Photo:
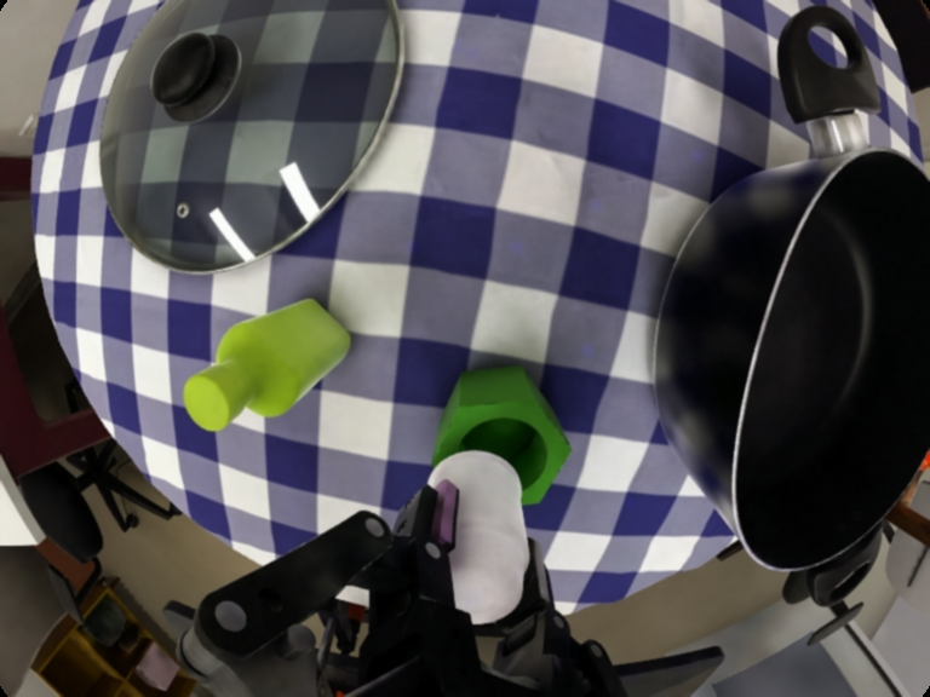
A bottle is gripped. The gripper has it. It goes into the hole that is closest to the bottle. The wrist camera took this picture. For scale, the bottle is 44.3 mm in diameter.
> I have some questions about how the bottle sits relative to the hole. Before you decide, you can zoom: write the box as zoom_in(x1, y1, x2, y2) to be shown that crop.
zoom_in(260, 330, 620, 690)
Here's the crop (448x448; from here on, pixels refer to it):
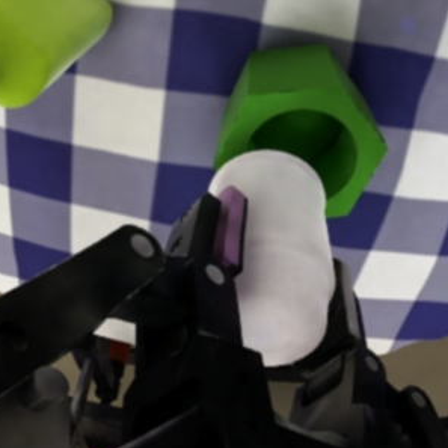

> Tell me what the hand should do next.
Tilt the bottle's rear end 4 degrees away from the camera, pivoting on its leading end. Shift the bottle 14 mm right and 8 mm toward the camera. Then push it straight in.
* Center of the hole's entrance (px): (301, 160)
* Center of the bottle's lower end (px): (266, 201)
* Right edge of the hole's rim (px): (357, 155)
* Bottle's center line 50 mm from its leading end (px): (267, 287)
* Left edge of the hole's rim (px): (244, 164)
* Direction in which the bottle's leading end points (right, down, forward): [0.01, -0.18, 0.98]
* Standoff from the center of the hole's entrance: 15 mm
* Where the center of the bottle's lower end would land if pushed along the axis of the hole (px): (266, 181)
